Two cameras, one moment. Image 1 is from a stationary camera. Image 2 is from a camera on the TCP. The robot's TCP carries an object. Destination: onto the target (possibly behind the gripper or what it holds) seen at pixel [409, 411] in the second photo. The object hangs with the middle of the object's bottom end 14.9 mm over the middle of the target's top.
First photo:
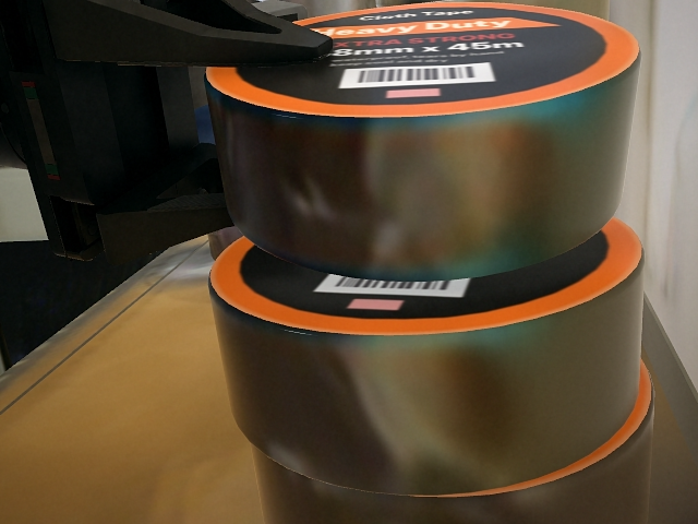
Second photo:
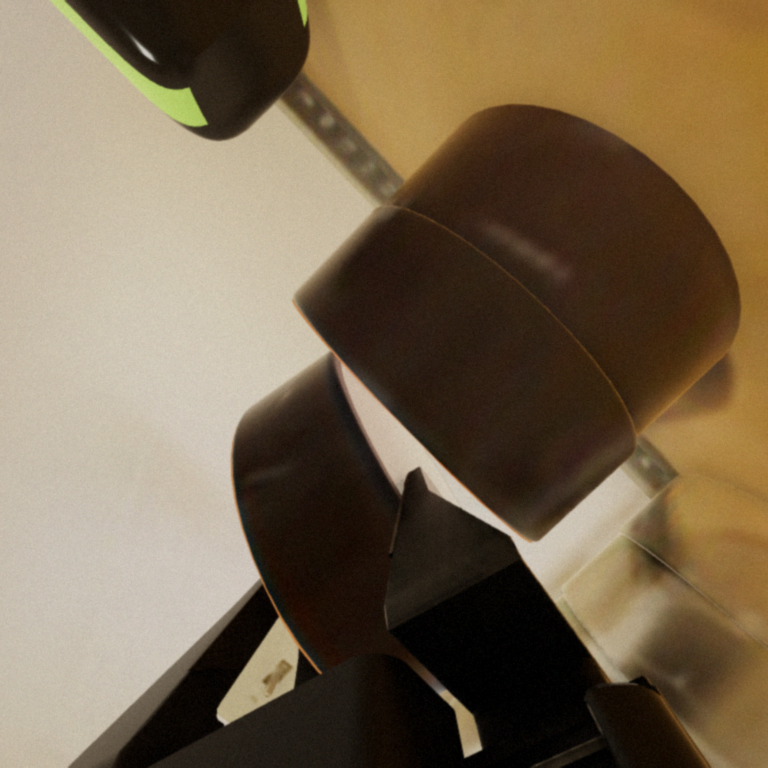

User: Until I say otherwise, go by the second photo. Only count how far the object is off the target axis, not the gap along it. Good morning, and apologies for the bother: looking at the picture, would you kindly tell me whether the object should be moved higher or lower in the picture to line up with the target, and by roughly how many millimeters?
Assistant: Higher, by 23 mm
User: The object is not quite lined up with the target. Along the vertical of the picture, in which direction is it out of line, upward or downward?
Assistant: Downward
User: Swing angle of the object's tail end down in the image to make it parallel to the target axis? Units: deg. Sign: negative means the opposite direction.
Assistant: 11.1
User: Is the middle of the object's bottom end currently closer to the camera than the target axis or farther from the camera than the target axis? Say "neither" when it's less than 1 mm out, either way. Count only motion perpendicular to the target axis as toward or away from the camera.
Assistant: Farther
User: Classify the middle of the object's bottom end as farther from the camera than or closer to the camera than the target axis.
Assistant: Farther
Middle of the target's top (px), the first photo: (417, 242)
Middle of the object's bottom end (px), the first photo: (417, 179)
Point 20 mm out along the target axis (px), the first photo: (413, 181)
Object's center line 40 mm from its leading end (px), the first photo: (414, 61)
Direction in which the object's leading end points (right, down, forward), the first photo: [0.08, 0.86, 0.51]
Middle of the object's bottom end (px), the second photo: (423, 474)
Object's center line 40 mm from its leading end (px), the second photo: (348, 522)
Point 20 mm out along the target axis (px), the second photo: (376, 443)
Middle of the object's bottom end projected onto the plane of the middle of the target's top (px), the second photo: (448, 450)
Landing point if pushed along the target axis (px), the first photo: (420, 221)
